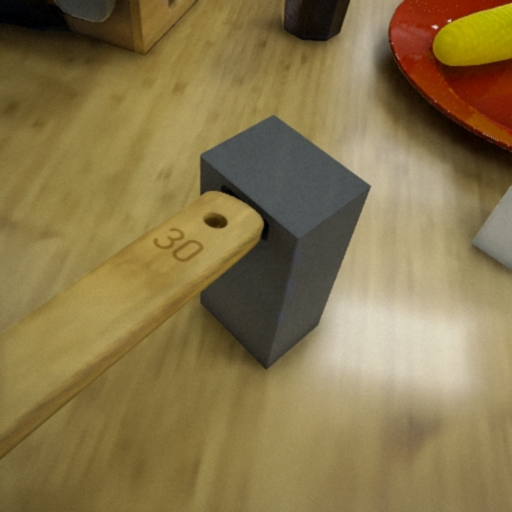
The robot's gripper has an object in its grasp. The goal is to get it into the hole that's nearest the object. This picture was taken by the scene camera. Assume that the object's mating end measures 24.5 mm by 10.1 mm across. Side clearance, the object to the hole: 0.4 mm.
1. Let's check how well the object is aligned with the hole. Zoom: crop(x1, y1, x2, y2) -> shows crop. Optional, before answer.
crop(40, 90, 320, 370)
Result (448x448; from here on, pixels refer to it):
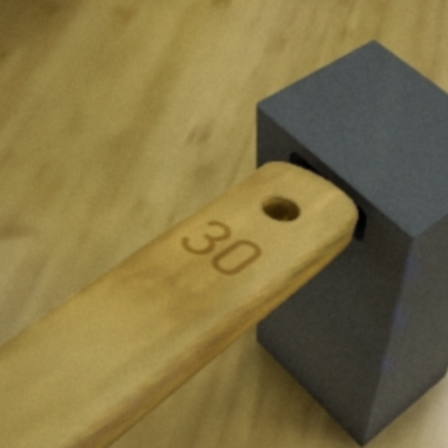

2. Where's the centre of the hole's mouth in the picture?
(326, 196)

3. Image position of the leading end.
(322, 192)

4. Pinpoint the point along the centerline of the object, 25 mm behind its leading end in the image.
(253, 245)

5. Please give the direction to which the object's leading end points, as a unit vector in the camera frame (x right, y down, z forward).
[0.53, -0.49, 0.70]

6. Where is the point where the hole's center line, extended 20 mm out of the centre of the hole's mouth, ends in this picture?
(257, 240)

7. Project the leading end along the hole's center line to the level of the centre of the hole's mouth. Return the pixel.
(330, 187)

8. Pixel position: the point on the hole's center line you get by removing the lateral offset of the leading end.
(318, 200)

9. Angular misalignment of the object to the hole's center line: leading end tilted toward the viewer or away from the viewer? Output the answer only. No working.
away

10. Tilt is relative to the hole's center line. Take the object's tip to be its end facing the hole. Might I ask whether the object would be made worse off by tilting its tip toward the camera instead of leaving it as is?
No

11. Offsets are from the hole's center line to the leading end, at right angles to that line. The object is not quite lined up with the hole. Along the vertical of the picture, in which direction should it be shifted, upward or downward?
Downward

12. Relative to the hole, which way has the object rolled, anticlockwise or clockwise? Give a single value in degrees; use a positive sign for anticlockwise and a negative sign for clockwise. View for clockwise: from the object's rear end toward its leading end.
0

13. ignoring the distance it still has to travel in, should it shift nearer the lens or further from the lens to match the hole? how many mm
further from the lens, 3.7 mm
